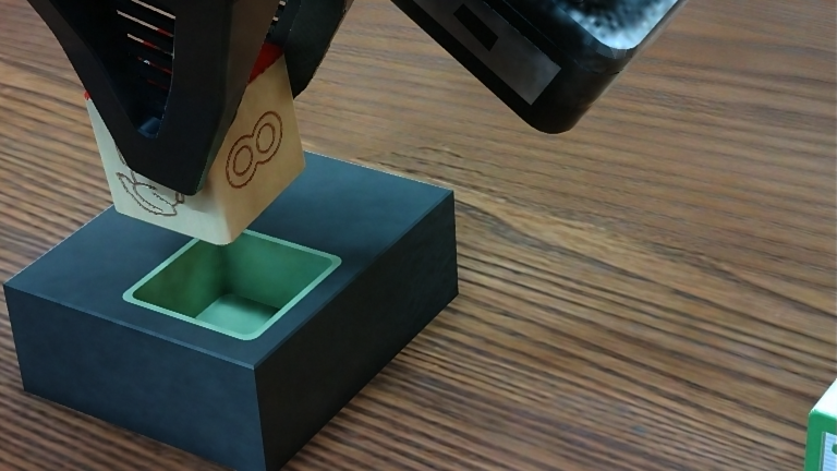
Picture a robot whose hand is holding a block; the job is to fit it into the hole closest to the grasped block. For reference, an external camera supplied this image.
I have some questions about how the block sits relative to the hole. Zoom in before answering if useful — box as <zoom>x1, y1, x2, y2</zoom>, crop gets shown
<zoom>10, 50, 370, 410</zoom>
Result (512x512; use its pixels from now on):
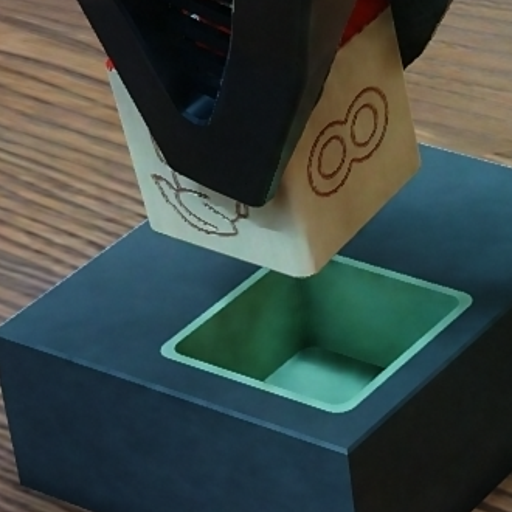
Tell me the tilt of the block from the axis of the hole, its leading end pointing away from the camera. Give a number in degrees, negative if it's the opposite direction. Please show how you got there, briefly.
If it were straight, the block would be seen about 60° from end-on
It's seen about 54° from end-on
Its upper end leans 60 - 54 = 6° nearer to the camera, so its leading end points further from the camera
Final answer: 6
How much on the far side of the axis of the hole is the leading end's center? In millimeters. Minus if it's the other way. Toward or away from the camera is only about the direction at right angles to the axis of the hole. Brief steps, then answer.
Leading end at (287, 197), hole at (318, 324)
Gap along the axis ≈ 21.8 mm
Pushed straight in, it lands at (303, 321)
Its miss has a component of 5.5 px further from the camera
Scale that way ≈ 3.57 px/mm
Offset = 5.5 / 3.57 = 1.5 mm
Final answer: 1.5
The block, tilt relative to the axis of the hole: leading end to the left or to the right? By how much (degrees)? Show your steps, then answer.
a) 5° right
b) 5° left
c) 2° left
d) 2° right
Leading end at (287, 197)
10 mm back along its center line: (274, 143)
If it were straight, that would be at (280, 138)
The difference has a component of 5.9 px to the left
At about 6.94 px/mm, that's 5.9 / 6.94 = 0.9 mm
Its upper end leans asin(0.9 / 10) = 5° that way, so its leading end points to the right
Final answer: a
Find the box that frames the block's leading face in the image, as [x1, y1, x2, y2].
[145, 117, 427, 284]
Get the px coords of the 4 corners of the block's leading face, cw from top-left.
(145, 231), (267, 117), (427, 164), (309, 284)
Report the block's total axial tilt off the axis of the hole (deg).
8
